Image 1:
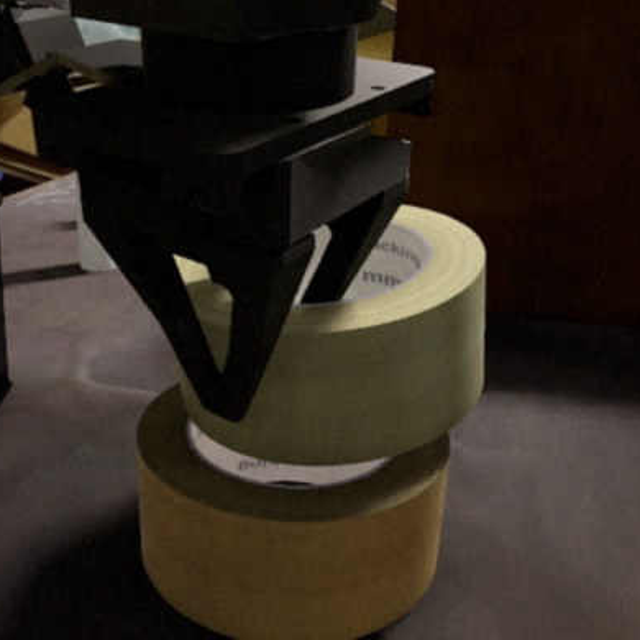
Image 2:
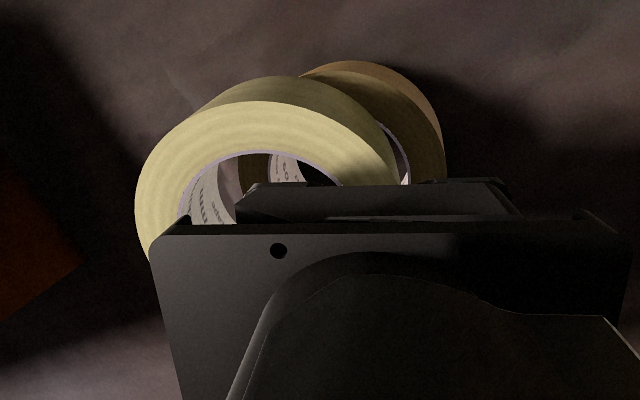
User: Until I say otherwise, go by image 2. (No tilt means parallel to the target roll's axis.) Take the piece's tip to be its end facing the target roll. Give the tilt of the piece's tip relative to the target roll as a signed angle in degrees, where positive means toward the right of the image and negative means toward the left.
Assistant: -8°
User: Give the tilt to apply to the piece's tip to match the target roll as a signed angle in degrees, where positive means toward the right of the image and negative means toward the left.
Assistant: +8°
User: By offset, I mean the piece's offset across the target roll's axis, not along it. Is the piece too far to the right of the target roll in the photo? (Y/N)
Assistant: N
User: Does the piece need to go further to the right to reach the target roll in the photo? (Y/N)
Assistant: Y
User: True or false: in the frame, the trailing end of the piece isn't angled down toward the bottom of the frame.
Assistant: False
